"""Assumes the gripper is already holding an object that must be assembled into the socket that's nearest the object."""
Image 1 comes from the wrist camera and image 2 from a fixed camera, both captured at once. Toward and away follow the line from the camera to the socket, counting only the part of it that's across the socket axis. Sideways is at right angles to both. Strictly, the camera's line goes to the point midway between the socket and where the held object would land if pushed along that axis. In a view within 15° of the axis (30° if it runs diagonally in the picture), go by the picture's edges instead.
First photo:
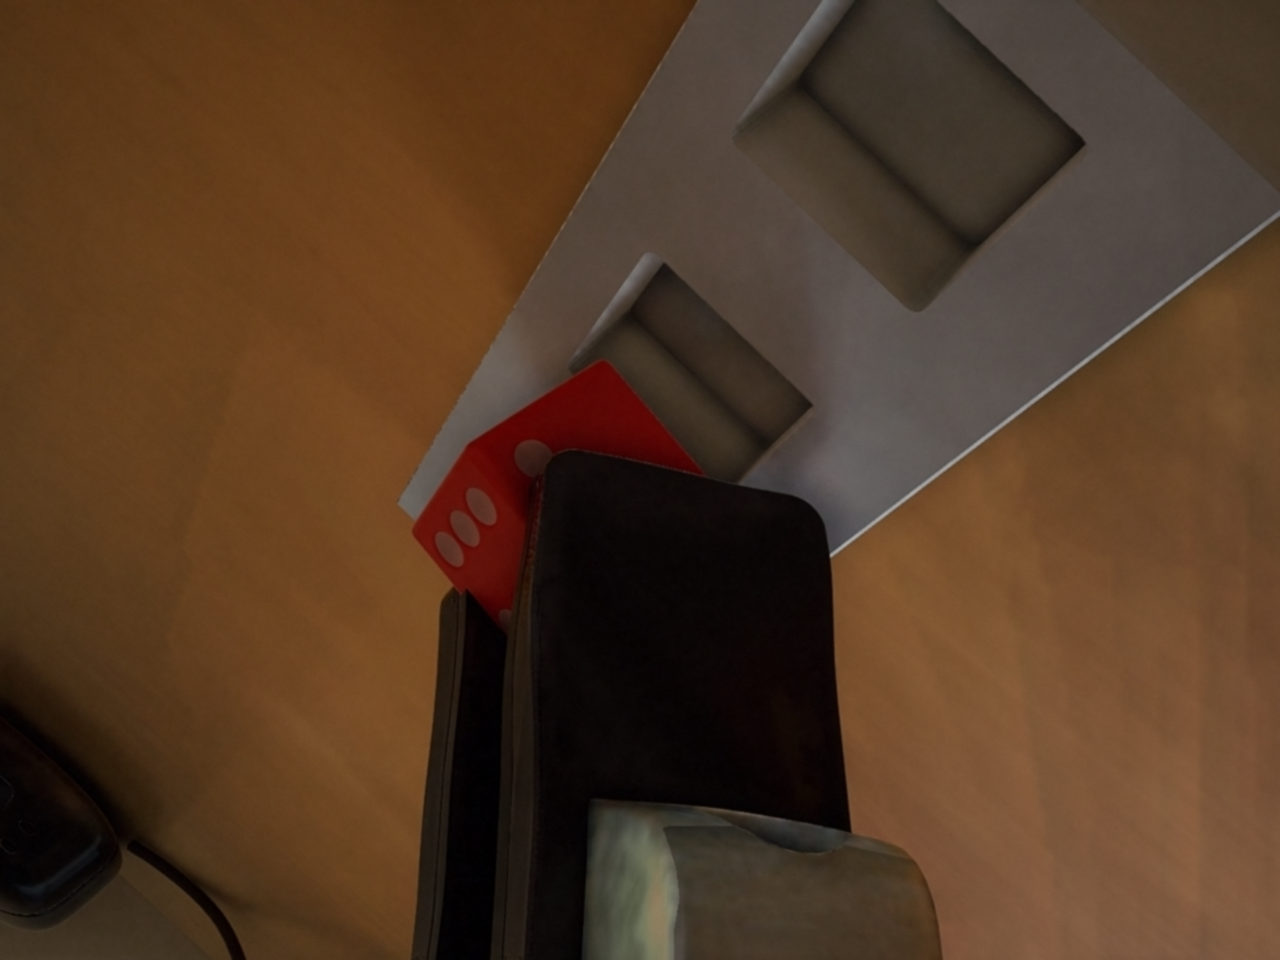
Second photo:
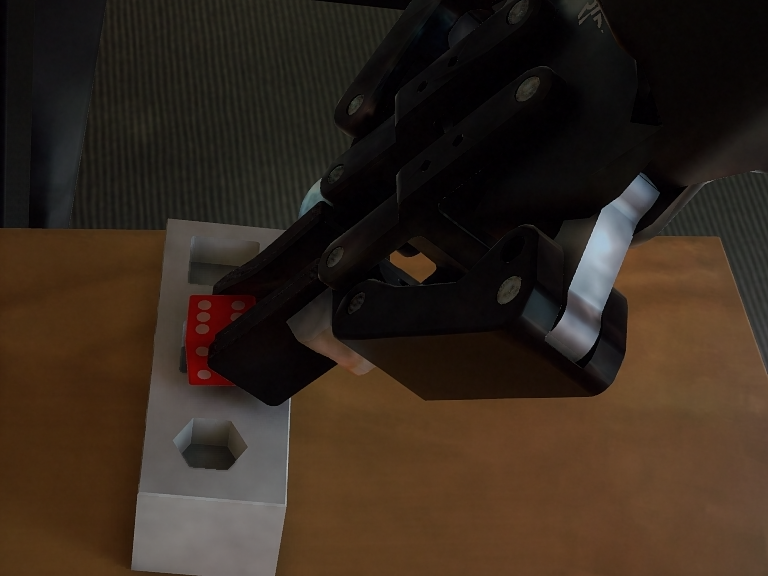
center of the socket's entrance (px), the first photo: (683, 386)
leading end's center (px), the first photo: (630, 471)
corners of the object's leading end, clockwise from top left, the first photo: (606, 351), (735, 502), (651, 579), (537, 443)
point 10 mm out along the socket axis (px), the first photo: (607, 460)
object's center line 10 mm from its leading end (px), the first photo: (543, 534)
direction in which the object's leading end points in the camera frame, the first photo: [0.64, -0.48, 0.60]
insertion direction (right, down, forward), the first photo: [0.56, -0.57, 0.60]
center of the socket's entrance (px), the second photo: (217, 349)
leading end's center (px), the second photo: (223, 363)
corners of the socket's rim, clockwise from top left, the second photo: (183, 319), (255, 326), (252, 378), (178, 372)
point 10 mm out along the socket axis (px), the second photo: (221, 319)
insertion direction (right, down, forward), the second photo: [-0.14, 0.70, 0.70]
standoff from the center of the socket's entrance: 3.6 mm
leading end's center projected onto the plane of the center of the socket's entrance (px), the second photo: (222, 373)
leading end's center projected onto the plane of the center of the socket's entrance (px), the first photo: (655, 446)
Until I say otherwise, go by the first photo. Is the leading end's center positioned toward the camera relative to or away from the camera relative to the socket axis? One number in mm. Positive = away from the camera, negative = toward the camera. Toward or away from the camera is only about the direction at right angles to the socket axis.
+7.5
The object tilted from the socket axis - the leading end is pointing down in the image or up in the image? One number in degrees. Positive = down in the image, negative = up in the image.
+7.2
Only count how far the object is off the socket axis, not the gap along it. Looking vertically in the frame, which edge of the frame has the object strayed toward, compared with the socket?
The bottom edge
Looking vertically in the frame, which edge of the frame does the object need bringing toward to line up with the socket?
The top edge
